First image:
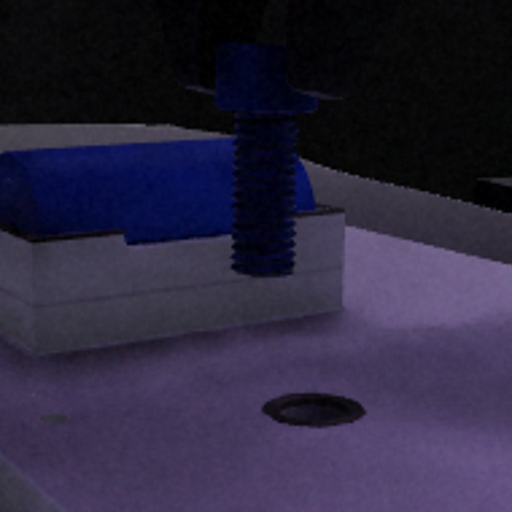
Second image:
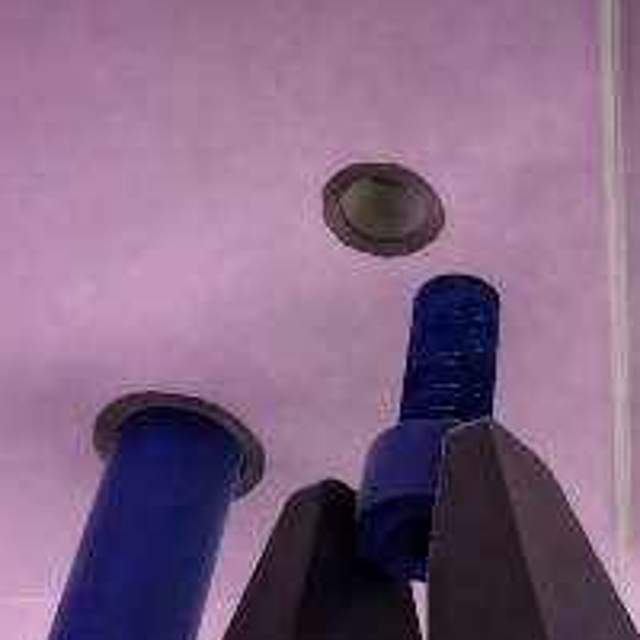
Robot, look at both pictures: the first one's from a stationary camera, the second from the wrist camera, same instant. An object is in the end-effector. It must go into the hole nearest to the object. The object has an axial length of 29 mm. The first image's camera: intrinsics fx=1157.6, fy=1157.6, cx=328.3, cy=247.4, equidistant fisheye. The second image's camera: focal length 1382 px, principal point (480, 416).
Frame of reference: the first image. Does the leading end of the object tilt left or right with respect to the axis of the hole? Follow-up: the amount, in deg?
Left, 1°

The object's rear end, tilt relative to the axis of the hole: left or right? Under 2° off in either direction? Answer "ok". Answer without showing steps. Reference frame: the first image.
ok

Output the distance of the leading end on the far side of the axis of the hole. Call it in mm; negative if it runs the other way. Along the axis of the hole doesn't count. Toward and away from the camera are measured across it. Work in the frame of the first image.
7.0

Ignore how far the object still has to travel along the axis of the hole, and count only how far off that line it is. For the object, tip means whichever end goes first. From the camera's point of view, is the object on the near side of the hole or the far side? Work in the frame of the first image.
The far side.

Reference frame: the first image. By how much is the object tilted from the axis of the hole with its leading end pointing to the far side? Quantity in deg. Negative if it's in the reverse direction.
-1

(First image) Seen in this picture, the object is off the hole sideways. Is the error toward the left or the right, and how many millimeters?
Toward the left, 6.6 mm

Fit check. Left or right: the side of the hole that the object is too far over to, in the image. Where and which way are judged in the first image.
Left
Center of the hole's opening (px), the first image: (313, 409)
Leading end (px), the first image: (262, 271)
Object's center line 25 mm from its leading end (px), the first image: (270, 72)
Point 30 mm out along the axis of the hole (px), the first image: (318, 166)
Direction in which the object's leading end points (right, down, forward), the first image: [-0.05, 0.98, 0.17]
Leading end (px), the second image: (457, 301)
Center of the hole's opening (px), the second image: (382, 211)
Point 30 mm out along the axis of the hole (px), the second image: (340, 422)
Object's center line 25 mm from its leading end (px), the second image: (432, 510)
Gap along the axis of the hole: 15.8 mm
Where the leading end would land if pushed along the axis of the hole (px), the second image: (471, 197)
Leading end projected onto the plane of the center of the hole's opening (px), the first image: (261, 391)

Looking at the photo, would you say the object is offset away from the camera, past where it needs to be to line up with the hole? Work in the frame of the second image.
No
